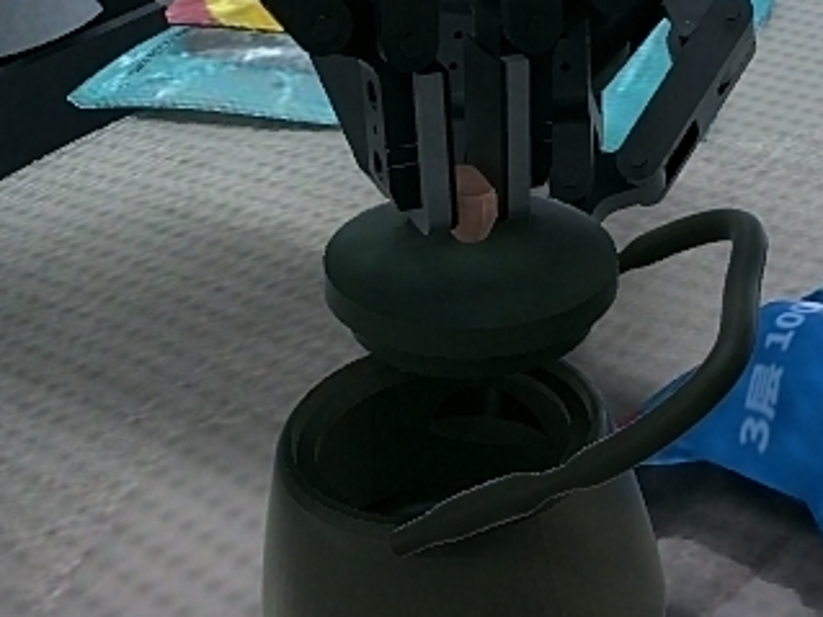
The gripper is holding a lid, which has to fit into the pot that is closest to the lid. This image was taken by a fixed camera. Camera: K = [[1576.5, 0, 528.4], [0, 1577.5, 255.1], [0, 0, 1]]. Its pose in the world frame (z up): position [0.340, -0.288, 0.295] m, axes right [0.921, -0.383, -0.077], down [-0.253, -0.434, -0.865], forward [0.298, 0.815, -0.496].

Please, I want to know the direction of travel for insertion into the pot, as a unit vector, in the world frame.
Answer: [0.00, 0.00, -1.00]
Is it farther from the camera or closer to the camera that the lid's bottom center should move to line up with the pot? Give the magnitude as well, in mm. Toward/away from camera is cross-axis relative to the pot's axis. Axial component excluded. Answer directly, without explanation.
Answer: 8.3 mm closer
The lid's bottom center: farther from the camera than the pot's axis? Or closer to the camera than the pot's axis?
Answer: Farther
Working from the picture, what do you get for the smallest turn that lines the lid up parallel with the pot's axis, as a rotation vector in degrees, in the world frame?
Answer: [-1, -5, 0]
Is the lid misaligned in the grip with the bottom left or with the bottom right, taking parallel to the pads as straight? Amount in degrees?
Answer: 0 degrees
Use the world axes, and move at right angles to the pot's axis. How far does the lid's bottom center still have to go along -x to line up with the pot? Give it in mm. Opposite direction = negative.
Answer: 11.8
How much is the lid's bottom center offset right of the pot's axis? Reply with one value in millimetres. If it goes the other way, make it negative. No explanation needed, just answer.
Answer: 9.8
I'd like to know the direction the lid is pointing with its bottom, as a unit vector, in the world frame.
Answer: [-0.08, 0.01, -1.00]
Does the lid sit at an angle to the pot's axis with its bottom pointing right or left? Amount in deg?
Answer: 5 degrees left
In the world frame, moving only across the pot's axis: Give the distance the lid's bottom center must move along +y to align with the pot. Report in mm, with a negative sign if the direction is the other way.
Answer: -5.1
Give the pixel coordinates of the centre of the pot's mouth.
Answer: (441, 421)
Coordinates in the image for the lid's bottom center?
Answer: (471, 310)
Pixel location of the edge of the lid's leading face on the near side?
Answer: (481, 378)
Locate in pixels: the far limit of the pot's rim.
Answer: (433, 340)
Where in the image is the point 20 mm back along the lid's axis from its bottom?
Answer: (470, 232)
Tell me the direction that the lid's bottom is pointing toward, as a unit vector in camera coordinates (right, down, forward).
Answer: [0.00, 0.88, 0.48]
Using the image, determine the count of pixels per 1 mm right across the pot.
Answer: 4.4
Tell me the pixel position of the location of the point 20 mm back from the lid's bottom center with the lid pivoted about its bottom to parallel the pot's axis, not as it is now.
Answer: (463, 233)
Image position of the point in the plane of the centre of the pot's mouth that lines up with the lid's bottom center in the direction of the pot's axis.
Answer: (481, 396)
